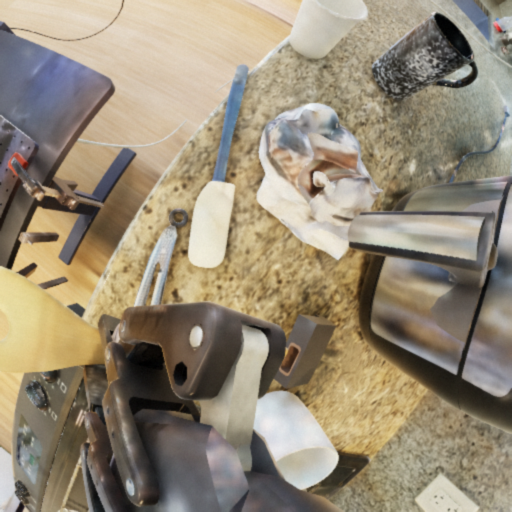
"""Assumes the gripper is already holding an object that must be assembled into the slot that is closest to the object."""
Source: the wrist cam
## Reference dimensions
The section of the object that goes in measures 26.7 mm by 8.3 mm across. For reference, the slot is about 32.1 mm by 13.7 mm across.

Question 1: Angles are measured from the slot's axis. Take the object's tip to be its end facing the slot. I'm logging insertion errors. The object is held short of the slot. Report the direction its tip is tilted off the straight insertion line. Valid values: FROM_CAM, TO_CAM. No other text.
FROM_CAM
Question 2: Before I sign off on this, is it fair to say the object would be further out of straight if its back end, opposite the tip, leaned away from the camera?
No
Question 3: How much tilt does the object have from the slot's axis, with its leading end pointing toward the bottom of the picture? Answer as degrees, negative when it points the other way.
+1
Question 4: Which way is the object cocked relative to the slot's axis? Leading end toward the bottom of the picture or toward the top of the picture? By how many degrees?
1 degree down
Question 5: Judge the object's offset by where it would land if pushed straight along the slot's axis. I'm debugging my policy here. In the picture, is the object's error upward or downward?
Upward
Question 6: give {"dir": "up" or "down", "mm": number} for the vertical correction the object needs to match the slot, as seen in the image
{"dir": "down", "mm": 3}
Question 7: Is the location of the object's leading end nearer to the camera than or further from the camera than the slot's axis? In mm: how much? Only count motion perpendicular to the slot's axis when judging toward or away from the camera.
3 mm further
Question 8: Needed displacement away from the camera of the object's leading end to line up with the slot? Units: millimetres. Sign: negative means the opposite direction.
-3
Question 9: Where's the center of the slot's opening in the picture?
(289, 359)
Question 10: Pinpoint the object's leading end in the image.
(282, 357)
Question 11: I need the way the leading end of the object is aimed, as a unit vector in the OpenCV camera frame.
[0.61, 0.30, 0.73]
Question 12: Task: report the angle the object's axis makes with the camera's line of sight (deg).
32
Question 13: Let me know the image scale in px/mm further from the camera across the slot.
0.7
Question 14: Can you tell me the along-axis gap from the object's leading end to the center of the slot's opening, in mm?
10
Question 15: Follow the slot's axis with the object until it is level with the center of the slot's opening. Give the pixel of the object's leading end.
(287, 356)
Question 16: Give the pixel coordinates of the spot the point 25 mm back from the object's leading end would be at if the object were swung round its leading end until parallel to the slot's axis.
(267, 358)
